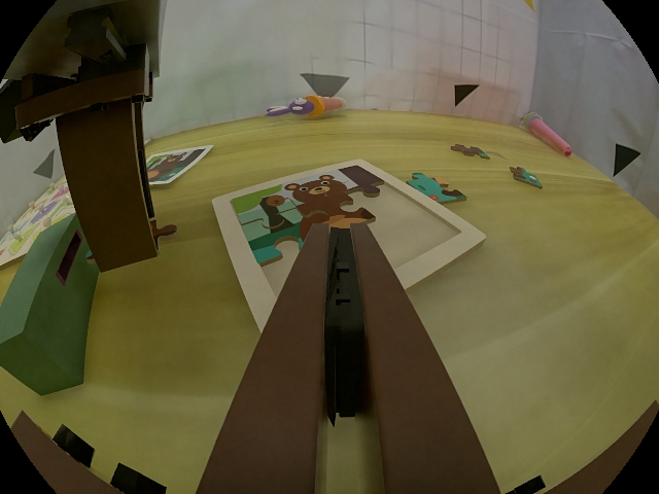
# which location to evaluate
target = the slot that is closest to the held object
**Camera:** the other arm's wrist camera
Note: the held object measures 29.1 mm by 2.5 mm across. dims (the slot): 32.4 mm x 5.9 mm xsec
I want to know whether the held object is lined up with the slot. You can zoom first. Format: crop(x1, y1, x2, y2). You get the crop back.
crop(40, 180, 250, 390)
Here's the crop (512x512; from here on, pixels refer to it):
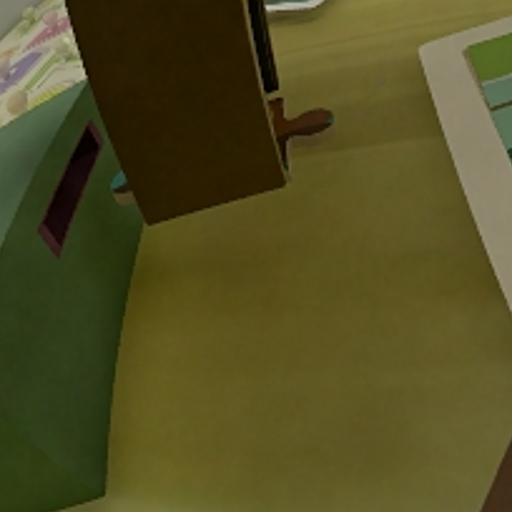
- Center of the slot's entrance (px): (73, 181)
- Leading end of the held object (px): (113, 189)
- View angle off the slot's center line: 56 degrees
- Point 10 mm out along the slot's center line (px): (108, 163)
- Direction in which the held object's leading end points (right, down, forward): [-0.81, 0.26, -0.52]
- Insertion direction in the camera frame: [-0.87, 0.34, -0.37]
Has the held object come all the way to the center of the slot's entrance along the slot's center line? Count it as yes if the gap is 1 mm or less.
No
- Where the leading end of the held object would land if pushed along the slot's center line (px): (84, 203)
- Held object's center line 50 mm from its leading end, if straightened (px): (325, 98)
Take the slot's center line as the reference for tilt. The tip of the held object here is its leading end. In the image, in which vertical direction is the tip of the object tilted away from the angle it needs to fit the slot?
Up
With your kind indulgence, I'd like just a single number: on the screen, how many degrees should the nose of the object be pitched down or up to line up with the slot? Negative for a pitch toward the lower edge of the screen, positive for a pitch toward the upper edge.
-6°
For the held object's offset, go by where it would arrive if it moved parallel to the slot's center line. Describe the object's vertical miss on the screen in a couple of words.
Too far down
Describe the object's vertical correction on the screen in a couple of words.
Move it up
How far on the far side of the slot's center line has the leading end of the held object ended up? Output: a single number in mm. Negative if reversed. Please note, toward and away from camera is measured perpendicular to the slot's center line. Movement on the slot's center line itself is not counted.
1.0
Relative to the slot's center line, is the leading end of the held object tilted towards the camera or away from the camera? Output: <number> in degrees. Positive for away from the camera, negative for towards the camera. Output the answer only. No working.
-9
